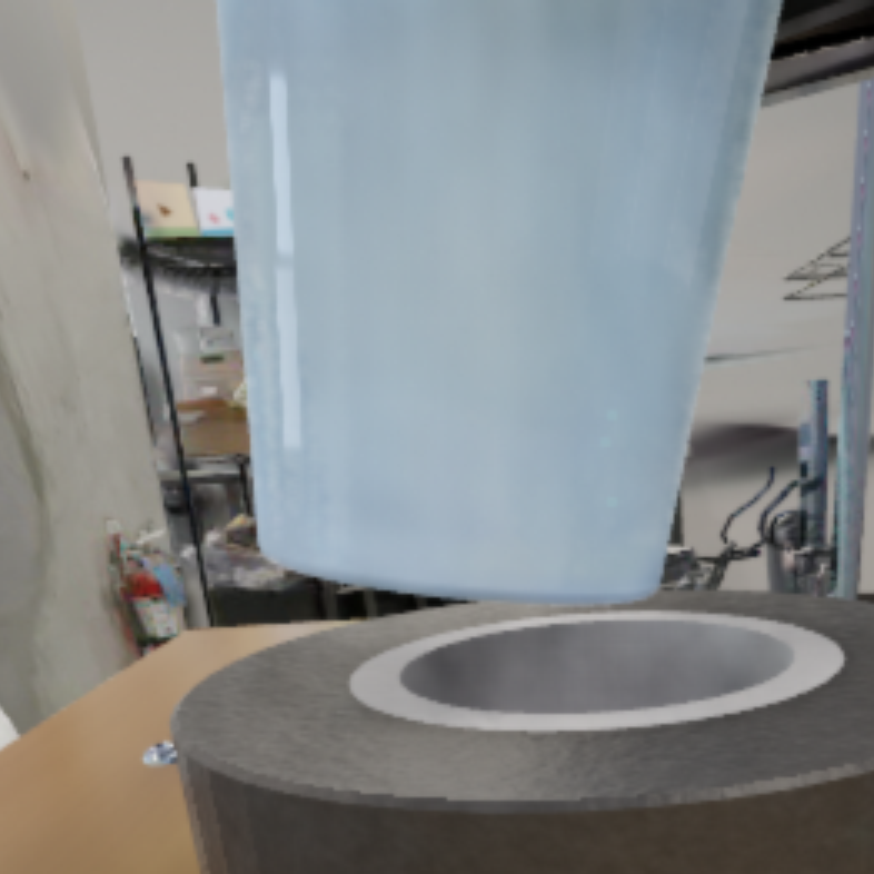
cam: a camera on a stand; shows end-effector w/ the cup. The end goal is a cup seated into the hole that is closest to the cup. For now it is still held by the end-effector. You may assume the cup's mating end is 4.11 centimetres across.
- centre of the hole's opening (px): (597, 658)
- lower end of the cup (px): (464, 573)
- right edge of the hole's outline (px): (789, 645)
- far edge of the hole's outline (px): (585, 621)
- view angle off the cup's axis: 83°
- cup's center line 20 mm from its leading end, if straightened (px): (442, 350)
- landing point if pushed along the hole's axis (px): (475, 681)
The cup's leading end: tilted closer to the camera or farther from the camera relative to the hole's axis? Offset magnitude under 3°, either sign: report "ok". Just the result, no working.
ok
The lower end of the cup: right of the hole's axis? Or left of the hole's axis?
left
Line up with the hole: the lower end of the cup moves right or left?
right
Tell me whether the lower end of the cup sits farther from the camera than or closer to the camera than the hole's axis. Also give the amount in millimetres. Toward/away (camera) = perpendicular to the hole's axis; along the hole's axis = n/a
6.1 mm closer
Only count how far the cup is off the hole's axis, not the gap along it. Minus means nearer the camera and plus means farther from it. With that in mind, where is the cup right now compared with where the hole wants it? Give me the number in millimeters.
-6.1 mm
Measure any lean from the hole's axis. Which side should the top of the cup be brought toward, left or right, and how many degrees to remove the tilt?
Left, 9°
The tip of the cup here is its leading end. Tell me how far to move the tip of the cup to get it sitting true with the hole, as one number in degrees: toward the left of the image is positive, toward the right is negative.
-9°
